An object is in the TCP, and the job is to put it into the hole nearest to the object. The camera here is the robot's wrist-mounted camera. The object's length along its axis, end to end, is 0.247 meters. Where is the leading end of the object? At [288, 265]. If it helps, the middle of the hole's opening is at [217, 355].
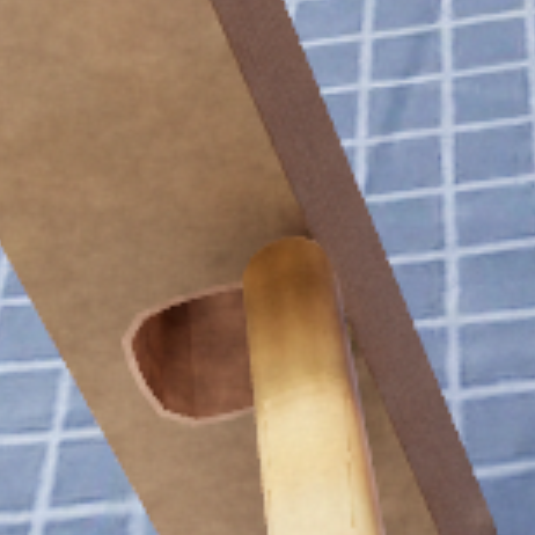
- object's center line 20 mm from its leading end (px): [310, 420]
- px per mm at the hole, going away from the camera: 9.2
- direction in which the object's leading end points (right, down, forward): [-0.06, -0.40, 0.91]
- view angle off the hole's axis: 43°
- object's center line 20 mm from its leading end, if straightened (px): [314, 456]
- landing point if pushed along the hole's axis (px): [286, 249]
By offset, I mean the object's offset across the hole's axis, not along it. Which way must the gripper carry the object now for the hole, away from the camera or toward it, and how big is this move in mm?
Away from the camera, 10 mm.
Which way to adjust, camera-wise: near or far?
Far.
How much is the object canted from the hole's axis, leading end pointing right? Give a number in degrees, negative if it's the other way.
0
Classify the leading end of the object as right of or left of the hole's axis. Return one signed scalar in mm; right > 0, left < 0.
6
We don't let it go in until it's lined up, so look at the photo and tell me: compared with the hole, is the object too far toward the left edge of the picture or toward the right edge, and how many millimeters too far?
Toward the right edge, 6 mm
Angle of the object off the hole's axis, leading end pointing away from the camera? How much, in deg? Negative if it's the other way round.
9
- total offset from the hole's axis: 12 mm
